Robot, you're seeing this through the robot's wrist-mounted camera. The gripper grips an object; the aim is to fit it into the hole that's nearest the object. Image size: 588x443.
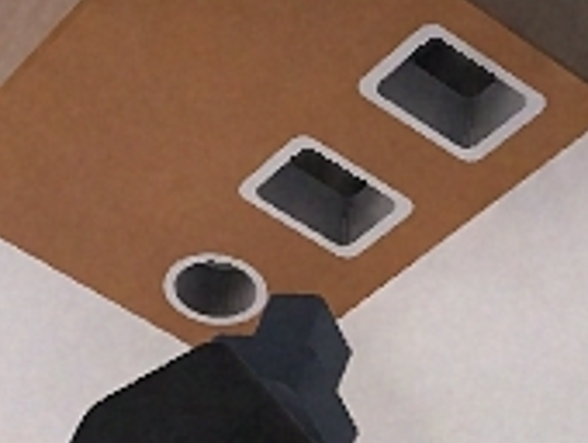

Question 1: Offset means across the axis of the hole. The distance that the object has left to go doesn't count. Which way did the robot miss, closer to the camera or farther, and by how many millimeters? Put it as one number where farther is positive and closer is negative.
-5 mm
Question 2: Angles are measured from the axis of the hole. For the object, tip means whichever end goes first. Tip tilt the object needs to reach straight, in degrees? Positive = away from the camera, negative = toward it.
+6°
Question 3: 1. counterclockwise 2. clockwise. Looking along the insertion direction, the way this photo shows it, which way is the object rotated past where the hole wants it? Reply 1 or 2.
2
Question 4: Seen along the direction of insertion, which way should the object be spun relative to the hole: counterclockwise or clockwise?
It should be spun counterclockwise.
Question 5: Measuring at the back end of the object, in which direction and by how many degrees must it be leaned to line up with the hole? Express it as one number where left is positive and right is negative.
-13°
